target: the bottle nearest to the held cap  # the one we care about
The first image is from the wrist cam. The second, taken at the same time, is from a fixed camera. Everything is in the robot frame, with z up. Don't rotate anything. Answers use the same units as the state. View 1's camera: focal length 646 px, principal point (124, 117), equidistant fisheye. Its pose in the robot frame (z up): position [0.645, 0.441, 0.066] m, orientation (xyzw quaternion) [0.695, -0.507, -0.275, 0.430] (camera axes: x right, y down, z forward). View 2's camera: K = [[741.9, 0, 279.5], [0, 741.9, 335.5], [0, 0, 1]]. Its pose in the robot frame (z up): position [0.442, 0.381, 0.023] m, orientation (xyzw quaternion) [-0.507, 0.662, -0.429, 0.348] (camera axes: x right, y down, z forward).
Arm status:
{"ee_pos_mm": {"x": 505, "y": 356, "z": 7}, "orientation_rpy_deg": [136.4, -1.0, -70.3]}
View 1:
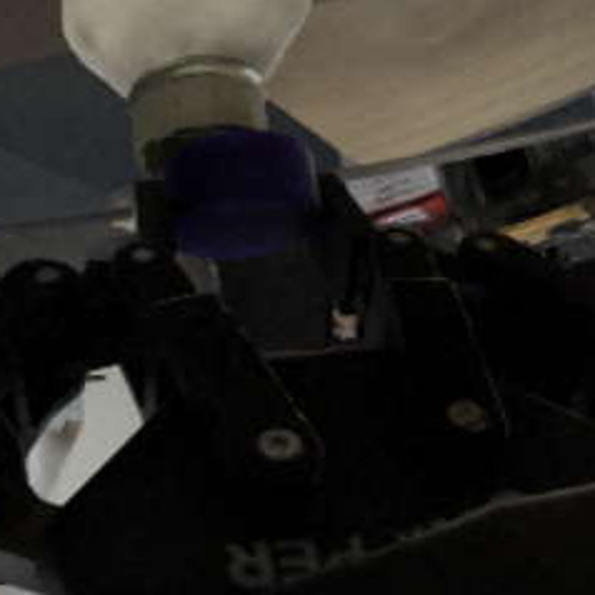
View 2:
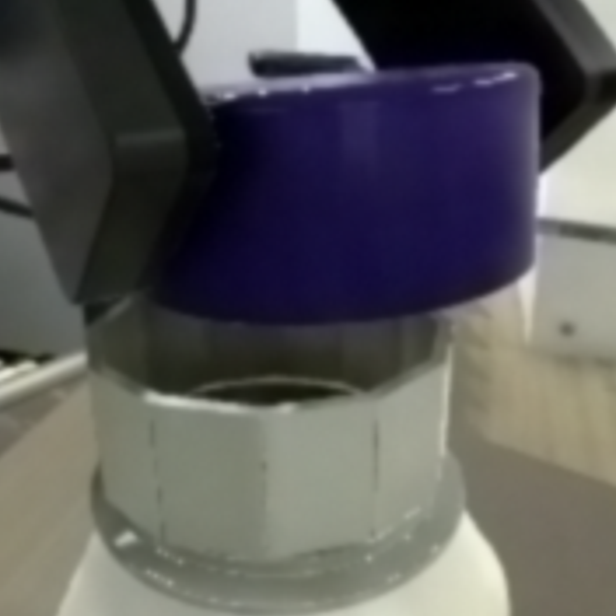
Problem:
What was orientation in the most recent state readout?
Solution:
[136.4, -1.0, -70.3]

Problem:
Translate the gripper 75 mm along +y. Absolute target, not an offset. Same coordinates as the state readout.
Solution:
{"x": 505, "y": 431, "z": 7}
